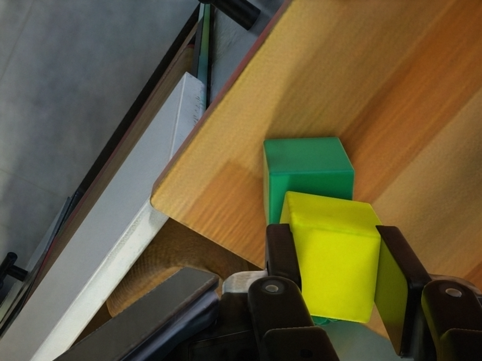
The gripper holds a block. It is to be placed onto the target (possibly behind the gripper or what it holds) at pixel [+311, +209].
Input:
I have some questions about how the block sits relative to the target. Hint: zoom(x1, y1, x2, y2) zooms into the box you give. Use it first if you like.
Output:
zoom(220, 110, 430, 320)
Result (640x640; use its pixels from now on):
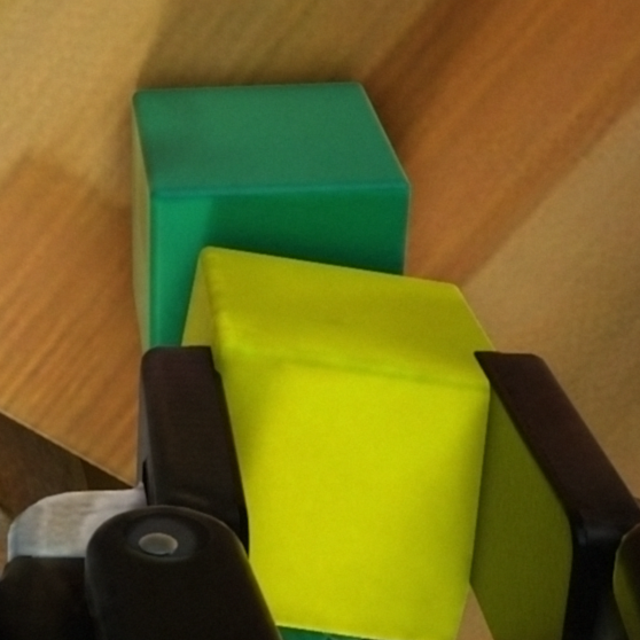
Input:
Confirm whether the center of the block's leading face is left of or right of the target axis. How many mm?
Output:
0 mm
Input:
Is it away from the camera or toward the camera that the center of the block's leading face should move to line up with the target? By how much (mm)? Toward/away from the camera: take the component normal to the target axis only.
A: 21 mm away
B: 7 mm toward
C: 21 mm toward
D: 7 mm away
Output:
B
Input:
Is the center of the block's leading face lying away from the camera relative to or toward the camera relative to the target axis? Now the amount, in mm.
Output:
7 mm away
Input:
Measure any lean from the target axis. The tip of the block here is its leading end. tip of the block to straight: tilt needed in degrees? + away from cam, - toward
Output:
-10°
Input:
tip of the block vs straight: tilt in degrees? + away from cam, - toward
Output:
+10°
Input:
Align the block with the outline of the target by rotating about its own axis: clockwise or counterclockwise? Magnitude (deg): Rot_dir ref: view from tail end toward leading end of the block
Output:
11° counterclockwise
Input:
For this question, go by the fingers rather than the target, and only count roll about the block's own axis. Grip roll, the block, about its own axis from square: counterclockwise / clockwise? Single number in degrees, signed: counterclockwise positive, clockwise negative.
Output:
-8
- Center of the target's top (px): (277, 301)
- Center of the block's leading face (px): (303, 381)
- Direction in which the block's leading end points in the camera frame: [0.01, -0.31, 0.95]
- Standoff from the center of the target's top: 6 mm
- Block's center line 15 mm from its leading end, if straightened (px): (327, 460)
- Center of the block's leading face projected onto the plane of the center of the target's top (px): (295, 353)
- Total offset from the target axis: 7 mm
